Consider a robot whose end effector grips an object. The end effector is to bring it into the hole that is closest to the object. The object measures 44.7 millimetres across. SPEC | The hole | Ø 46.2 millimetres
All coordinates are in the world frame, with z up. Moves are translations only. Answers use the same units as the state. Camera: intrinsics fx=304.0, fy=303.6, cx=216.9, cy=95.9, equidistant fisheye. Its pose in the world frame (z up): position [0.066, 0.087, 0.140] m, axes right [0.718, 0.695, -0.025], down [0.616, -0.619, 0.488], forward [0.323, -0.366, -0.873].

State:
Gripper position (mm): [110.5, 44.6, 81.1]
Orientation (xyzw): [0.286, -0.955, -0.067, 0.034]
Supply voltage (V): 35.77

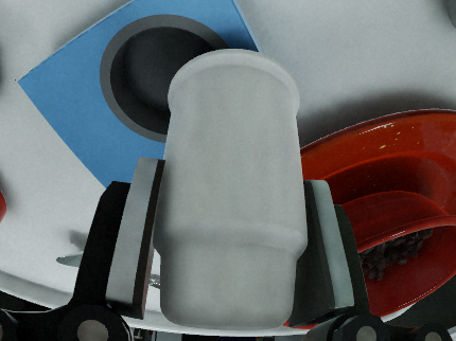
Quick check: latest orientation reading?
[0.286, -0.955, -0.067, 0.034]
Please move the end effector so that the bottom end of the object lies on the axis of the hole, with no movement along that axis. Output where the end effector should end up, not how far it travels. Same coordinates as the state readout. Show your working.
Now at [110.5, 44.6, 81.1]
Move by [-17.7, -17.0, 0.0]
x: 110.5 - 17.7 = 92.8
y: 44.6 - 17.0 = 27.6
z: 81.1 + 0.0 = 81.1
Final answer: [92.8, 27.6, 81.1]
